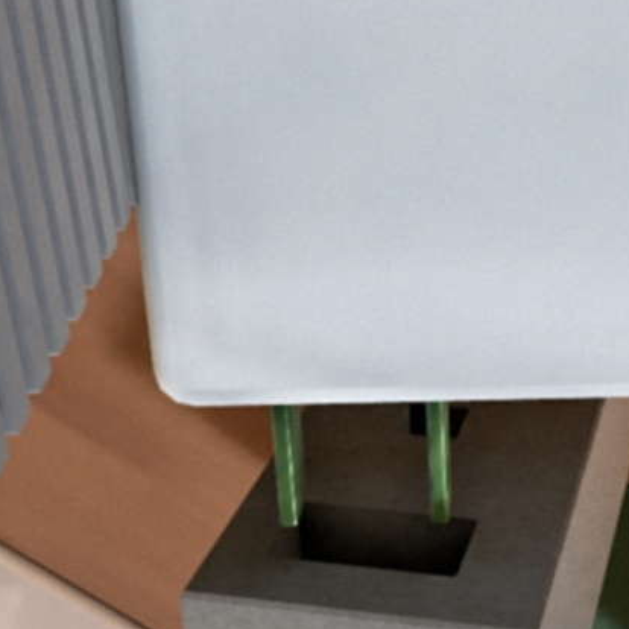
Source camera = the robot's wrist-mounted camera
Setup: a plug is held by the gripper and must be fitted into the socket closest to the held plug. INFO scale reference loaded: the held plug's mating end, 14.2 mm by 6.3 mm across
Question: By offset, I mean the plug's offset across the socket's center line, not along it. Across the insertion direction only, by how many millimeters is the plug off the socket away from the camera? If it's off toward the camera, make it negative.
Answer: -2 mm
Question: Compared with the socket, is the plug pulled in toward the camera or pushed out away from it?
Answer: Pulled in
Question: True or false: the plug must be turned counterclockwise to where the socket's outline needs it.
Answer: False
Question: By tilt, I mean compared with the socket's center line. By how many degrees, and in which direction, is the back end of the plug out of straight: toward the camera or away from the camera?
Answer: 5°, away from the camera
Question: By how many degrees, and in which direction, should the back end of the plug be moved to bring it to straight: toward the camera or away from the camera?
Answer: 5°, toward the camera
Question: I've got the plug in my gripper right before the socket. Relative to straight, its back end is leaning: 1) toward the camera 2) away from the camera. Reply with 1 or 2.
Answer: 2
